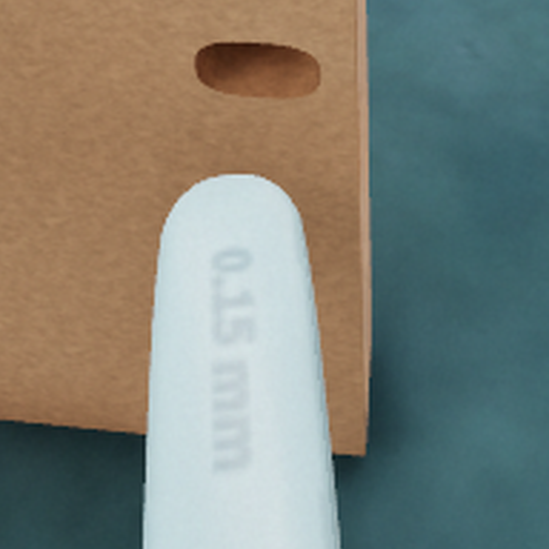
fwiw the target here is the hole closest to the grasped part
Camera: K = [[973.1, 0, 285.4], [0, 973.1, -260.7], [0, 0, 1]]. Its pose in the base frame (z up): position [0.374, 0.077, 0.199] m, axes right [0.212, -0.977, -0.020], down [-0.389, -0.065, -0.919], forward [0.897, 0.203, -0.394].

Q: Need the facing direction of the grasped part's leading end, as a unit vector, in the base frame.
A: [0.96, 0.26, 0.03]
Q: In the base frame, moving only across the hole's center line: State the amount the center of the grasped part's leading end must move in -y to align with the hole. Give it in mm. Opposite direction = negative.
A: 0.4
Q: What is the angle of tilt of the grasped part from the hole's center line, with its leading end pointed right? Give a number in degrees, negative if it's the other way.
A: -10
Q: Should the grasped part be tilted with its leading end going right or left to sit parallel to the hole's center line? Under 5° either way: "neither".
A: right
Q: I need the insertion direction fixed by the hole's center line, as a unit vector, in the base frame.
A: [1.00, 0.09, 0.00]
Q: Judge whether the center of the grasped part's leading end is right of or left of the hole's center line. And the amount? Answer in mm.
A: left, 0.2 mm
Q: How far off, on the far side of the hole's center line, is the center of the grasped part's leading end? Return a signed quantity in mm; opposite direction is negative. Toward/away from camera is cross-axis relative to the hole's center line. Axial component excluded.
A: 0.7
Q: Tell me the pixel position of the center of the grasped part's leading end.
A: (232, 179)
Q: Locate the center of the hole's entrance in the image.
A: (257, 70)
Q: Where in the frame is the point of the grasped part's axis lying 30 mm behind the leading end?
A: (232, 484)
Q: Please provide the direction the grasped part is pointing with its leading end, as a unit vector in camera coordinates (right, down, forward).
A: [-0.05, -0.42, 0.91]
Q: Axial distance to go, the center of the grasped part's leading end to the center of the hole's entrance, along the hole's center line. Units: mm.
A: 16.2 mm
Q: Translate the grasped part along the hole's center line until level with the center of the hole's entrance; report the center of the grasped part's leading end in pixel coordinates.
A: (254, 74)
